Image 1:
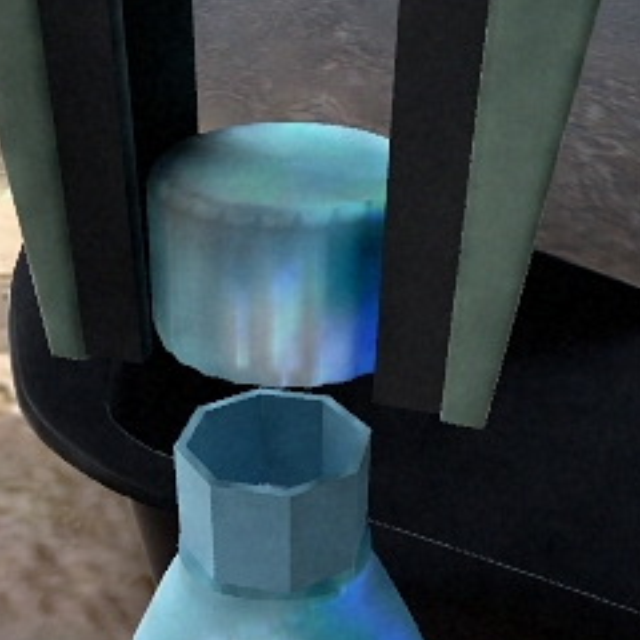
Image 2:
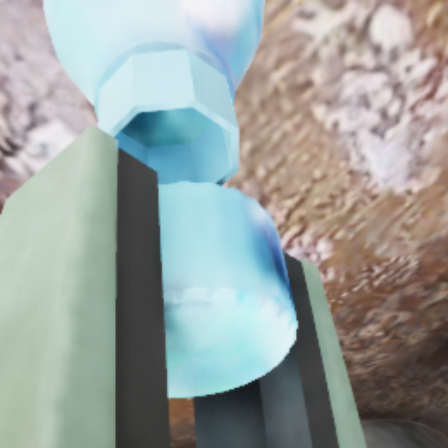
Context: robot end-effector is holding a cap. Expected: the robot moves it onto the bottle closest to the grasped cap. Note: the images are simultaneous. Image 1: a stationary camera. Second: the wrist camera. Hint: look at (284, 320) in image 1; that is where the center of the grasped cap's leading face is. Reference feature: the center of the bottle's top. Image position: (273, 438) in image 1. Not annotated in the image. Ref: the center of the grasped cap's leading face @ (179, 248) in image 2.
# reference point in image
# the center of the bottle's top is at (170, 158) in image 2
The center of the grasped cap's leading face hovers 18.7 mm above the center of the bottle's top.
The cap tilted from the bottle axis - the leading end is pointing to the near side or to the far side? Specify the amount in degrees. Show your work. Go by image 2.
If it were straight, the cap would be seen about 51° from end-on
It's seen about 52° from end-on
Its back end leans 52 - 51 = 1° to the far side, so its leading end points to the near side
Answer: near side, 1°

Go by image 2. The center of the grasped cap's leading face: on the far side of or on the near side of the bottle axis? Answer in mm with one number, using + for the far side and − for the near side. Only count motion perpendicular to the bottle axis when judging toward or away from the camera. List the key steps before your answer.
Image 2: leading end at (179, 248), bottle at (170, 158)
Image 1: leading end at (284, 320), bottle at (273, 438)
Let g be the gap along the axis, d the offset away from image 2's camera, and s the offset to the right in image 2
s ≈ 0.0 mm
In image 2 it looks 14.7 mm out along the axis: 0.67 g + 0.74 d = 14.7
In image 1 it looks 14.3 mm out along the axis: 0.83 g - 0.47 d + 0.28 s = 14.3
Solving: g = 18.8 mm, d = 2.8 mm
Answer: 2.8

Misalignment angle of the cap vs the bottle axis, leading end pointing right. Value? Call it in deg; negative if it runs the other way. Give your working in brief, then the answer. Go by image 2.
Leading end at (179, 248)
10 mm back along its center line: (185, 300)
If it were straight, that would be at (184, 299)
The difference has a component of 0.2 px right
At about 6.67 px/mm, that's 0.2 / 6.67 = 0.0 mm
Its back end leans asin(0.0 / 10) = 0° that way
Answer: 0
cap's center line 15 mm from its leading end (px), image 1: (286, 202)
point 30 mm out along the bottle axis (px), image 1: (271, 225)
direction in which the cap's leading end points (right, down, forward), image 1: [0.02, 0.82, 0.57]
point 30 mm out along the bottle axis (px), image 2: (184, 296)
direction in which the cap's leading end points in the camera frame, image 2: [-0.06, -0.64, 0.77]
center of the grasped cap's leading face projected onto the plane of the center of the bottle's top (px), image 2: (171, 169)
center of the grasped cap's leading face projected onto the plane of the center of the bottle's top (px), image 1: (284, 448)
